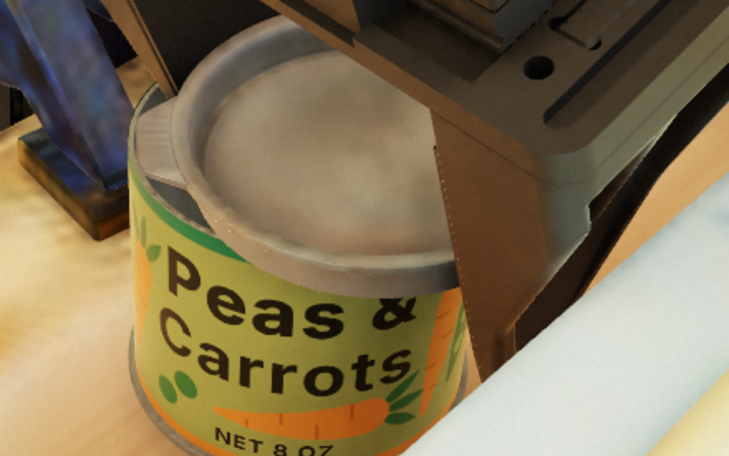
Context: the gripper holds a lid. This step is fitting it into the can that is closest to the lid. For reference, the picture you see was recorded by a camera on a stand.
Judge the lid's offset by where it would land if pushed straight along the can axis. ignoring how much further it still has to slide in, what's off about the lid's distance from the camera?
it's too close

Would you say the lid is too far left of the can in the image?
No

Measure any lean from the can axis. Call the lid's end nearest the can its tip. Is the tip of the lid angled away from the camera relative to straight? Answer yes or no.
yes

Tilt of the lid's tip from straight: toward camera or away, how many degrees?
Away, 4°

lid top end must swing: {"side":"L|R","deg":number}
{"side":"R","deg":3}

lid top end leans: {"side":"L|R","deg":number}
{"side":"L","deg":3}
